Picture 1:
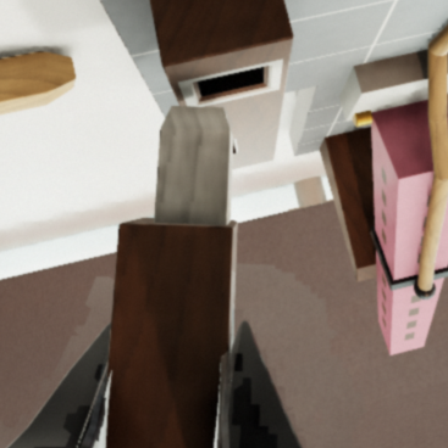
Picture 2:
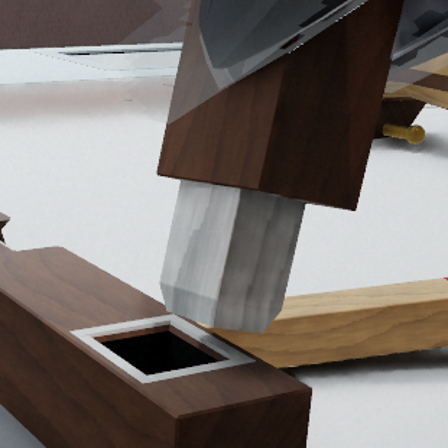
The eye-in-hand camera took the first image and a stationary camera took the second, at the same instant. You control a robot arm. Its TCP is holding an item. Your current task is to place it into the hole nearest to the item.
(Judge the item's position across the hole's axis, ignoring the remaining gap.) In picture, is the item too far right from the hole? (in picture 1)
No
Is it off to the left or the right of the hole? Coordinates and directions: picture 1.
left
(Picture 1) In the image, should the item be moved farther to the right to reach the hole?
Yes
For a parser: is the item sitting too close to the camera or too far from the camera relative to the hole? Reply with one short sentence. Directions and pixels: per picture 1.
It is too close to the camera.
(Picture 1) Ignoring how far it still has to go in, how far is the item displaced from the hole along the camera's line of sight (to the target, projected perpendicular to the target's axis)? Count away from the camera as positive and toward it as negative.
-3 mm
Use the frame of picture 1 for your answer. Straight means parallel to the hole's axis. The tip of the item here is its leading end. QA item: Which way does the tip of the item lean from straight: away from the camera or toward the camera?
The tip leans 6.7° toward the camera.
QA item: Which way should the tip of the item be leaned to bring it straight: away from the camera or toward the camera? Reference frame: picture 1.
The tip should be leaned 6.7° away from the camera.
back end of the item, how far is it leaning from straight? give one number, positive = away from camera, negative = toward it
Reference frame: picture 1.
+6.7°
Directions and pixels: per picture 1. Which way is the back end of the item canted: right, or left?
It's canted left.
